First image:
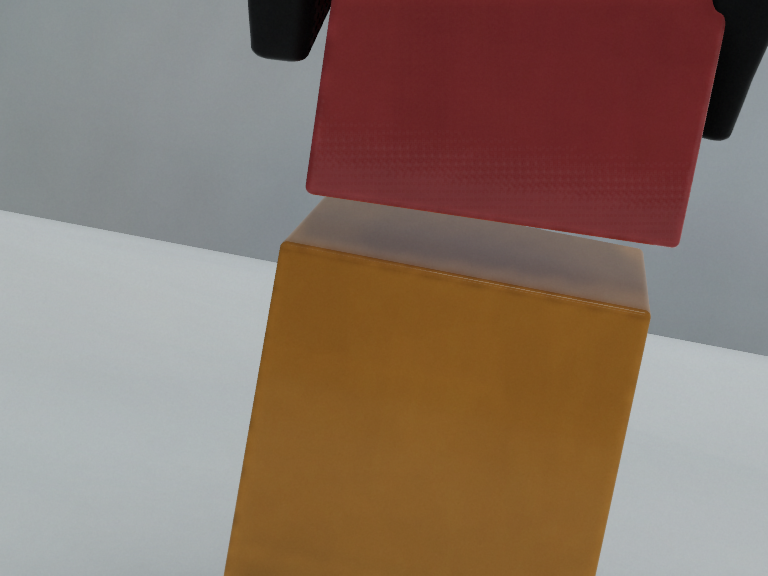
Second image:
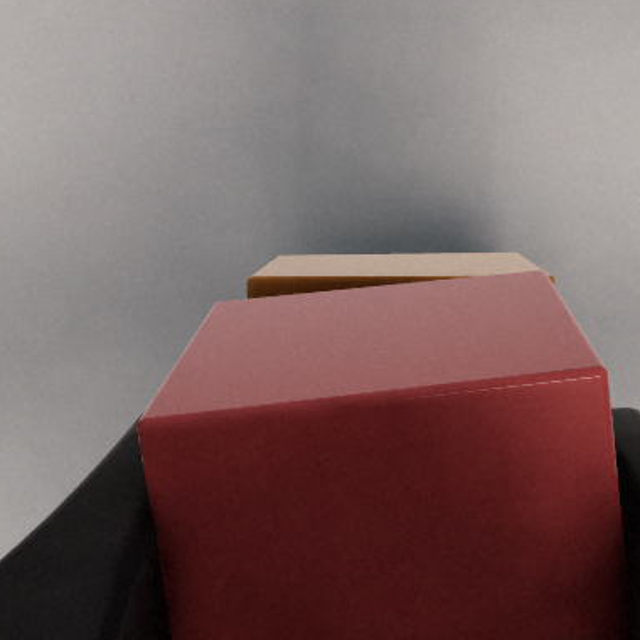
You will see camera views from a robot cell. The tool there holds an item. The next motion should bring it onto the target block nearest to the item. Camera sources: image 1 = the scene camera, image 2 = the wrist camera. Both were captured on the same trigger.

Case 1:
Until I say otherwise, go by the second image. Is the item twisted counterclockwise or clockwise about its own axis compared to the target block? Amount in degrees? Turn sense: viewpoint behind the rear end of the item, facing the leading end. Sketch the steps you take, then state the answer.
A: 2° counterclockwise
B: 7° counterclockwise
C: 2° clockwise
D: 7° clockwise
Across its leading end, its midline runs from (237,460) to (562,423)
Matched to the target block, that would run from (235,443) to (562,441)
So it's rolled about 7° counterclockwise
So: B
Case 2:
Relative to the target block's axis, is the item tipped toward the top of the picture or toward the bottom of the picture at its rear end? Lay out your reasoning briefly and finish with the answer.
Leading end at (398,442)
30 mm back along its center line: (399,556)
If it were straight, that would be at (402,518)
The difference has a component of 38.0 px toward the bottom of the picture
At about 10.25 px/mm, that's 38.0 / 10.25 = 3.7 mm
Its rear end leans asin(3.7 / 30) = 7° that way, so its leading end points toward the top of the picture
So: Down
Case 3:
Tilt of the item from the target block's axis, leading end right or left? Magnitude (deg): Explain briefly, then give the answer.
Leading end at (398,442)
30 mm back along its center line: (399,556)
If it were straight, that would be at (402,518)
The difference has a component of 2.5 px left
At about 10.43 px/mm, that's 2.5 / 10.43 = 0.2 mm
Its rear end leans asin(0.2 / 30) = 0° that way
So: 0°
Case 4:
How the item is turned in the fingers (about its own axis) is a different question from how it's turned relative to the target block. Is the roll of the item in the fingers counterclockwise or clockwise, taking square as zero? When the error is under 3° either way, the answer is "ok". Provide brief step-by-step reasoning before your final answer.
Across its leading end, its midline runs from (237,460) to (562,423)
Square in the fingers, that would run from (235,439) to (562,445)
So it's rolled about 8° counterclockwise
So: Counterclockwise
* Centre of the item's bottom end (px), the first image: (486,172)
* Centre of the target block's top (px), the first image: (476,244)
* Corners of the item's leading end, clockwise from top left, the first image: (319,103), (638,151), (679,252), (304,196)
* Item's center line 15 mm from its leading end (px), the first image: (508,45)
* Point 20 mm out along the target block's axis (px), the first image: (508,73)
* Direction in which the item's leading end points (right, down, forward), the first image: [-0.15, 0.93, 0.33]
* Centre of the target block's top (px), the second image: (401,429)
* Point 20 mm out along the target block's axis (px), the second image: (404,470)
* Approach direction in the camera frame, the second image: [0.00, -0.06, 1.00]
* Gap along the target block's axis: 8.4 mm
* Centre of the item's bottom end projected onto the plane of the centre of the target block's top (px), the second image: (398,426)
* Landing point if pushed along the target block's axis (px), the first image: (472,243)
